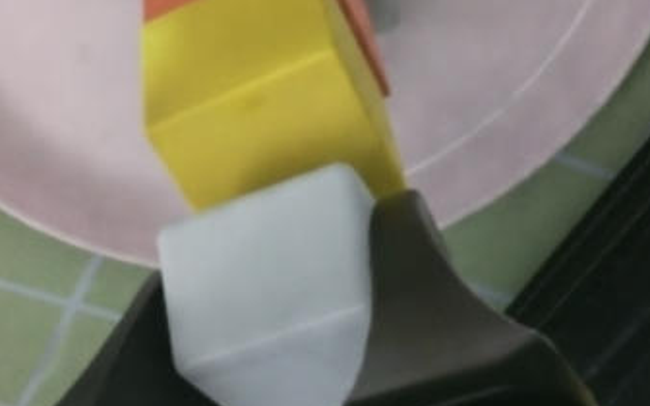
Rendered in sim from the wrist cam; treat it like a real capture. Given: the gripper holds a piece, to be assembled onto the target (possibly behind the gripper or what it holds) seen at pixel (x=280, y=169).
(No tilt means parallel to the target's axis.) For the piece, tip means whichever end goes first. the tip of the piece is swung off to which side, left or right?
left

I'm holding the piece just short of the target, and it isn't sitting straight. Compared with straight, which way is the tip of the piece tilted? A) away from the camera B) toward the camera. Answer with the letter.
B

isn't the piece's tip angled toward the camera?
yes

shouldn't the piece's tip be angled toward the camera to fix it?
no

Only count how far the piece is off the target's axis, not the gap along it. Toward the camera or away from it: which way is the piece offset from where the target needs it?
Away

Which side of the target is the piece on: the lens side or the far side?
the far side

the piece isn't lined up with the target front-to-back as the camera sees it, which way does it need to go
forward, toward the camera
